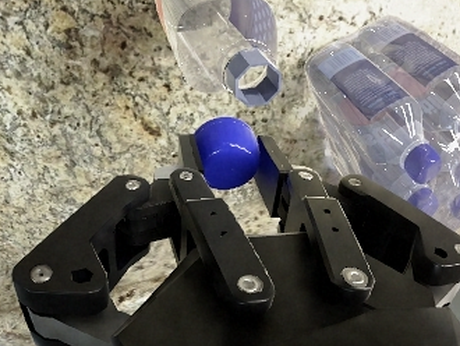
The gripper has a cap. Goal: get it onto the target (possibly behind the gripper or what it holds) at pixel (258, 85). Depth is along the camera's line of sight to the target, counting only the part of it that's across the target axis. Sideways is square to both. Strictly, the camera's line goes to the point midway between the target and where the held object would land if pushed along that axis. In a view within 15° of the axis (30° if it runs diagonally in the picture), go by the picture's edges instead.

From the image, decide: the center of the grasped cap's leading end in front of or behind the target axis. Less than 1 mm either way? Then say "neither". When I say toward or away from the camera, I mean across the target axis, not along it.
Behind

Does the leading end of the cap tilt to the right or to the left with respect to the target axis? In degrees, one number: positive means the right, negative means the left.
+6.8
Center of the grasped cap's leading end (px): (222, 141)
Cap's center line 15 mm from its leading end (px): (226, 162)
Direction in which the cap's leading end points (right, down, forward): [-0.04, -0.67, 0.74]
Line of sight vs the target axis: 35.8 deg
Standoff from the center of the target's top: 17.9 mm
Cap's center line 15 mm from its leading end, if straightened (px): (230, 161)
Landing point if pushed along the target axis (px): (213, 120)
